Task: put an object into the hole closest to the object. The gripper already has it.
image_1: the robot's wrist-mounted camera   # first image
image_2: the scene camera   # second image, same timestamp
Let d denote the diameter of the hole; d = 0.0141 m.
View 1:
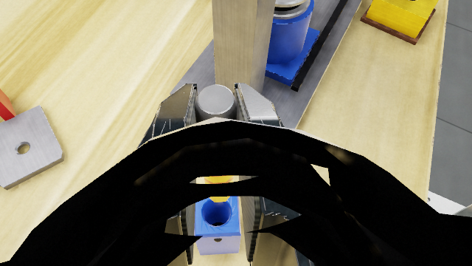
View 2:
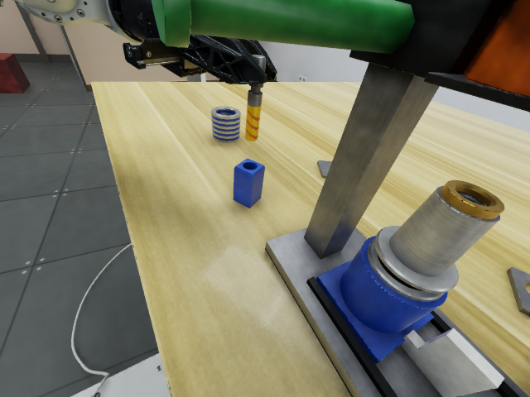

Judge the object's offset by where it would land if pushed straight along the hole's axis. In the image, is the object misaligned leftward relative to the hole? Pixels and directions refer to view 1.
No
